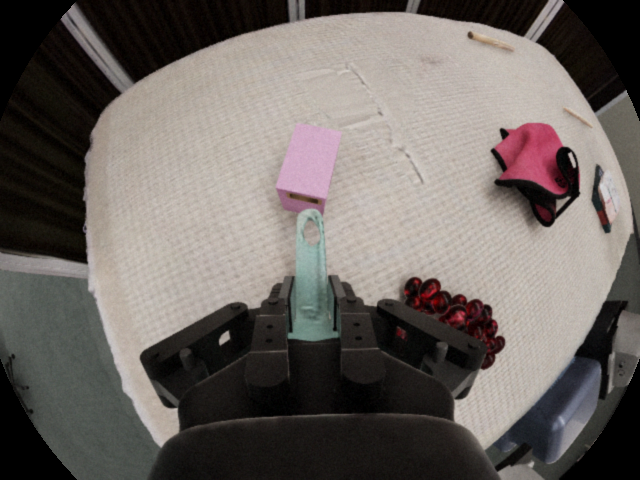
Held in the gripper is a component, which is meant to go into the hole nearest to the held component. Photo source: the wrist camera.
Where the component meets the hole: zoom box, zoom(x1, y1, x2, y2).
zoom(240, 140, 400, 300)
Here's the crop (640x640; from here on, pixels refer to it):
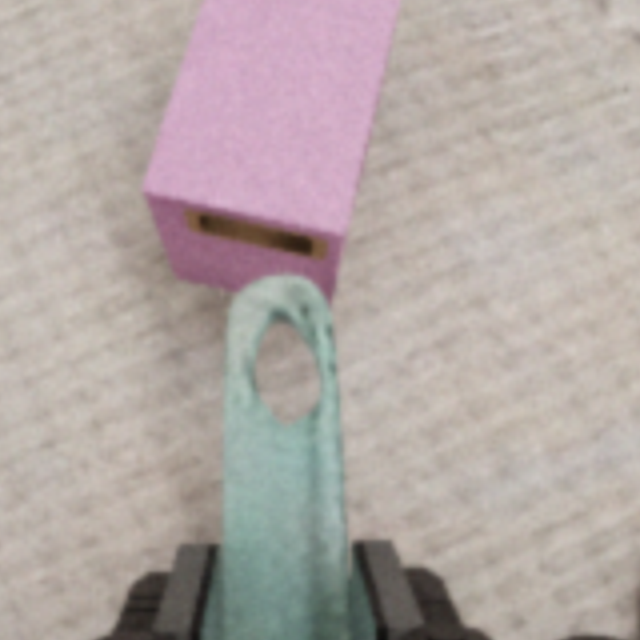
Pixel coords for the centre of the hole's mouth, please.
x=256, y=235
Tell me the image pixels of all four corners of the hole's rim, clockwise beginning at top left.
x=197, y=213, x=313, y=238, x=311, y=256, x=202, y=231
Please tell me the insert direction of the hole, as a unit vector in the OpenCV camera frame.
[0.22, -0.96, 0.17]
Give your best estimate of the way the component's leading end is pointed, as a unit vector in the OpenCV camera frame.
[-0.03, -0.99, 0.15]
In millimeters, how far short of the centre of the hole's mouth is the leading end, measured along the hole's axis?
8.3 mm
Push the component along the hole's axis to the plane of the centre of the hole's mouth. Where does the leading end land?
x=291, y=236
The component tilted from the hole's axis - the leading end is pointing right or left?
left
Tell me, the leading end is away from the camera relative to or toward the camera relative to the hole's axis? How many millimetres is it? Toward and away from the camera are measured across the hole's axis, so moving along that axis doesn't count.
Hard to tell from this view: probably between 6.0 mm toward and 4.0 mm away. I'd look again from closer, or from another side.
